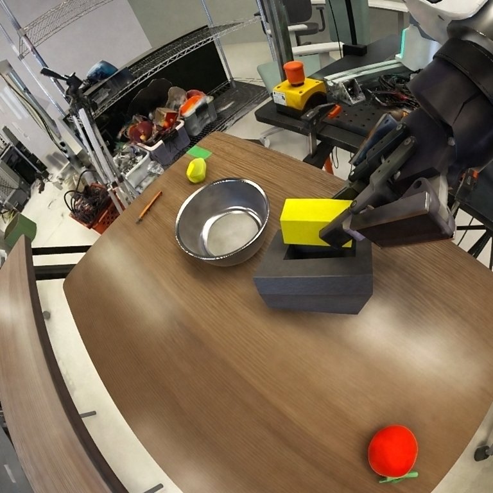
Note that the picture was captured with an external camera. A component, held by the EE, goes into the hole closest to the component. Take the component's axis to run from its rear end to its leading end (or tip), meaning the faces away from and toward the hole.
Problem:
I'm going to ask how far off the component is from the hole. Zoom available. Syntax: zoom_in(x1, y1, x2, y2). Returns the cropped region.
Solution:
zoom_in(260, 150, 410, 300)
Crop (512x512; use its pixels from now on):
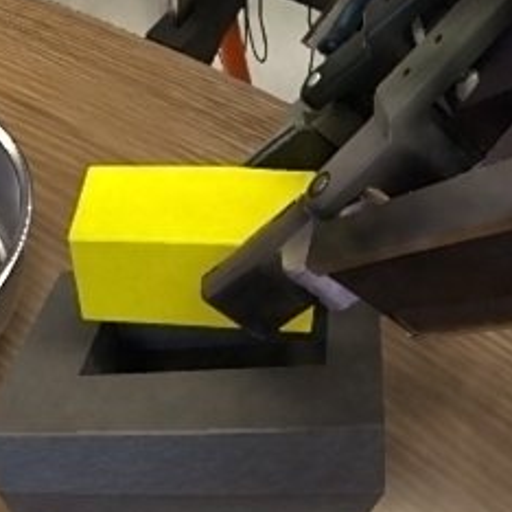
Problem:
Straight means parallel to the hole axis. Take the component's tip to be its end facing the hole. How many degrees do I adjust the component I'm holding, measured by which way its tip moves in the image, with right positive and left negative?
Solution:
6.8°
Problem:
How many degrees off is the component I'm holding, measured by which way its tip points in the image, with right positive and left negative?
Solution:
-6.8°
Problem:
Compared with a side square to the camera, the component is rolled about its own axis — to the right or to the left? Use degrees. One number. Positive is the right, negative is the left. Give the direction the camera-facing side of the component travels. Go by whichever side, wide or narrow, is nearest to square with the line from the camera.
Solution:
-7.0
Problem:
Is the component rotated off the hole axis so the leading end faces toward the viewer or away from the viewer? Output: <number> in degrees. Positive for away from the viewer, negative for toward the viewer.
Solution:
+14.3
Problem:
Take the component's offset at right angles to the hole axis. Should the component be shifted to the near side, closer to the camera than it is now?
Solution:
Yes
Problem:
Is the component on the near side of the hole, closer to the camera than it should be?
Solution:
No
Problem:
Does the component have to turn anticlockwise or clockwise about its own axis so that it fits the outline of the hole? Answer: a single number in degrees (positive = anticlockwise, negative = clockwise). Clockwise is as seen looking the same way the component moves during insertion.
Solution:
-1.2
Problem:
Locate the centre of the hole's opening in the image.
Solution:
(207, 330)
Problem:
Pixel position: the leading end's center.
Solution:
(201, 287)
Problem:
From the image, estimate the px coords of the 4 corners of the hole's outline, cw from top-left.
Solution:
(108, 303), (328, 286), (326, 364), (78, 376)
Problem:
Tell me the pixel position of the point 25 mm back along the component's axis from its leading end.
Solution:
(197, 214)
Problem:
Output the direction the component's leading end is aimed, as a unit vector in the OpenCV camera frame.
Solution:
[0.24, 0.68, 0.70]
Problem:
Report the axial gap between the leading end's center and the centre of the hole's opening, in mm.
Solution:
9.9 mm
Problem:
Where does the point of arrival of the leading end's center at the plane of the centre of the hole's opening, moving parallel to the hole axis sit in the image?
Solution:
(207, 318)
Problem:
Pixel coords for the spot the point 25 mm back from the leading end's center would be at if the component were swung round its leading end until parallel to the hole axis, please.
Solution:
(182, 203)
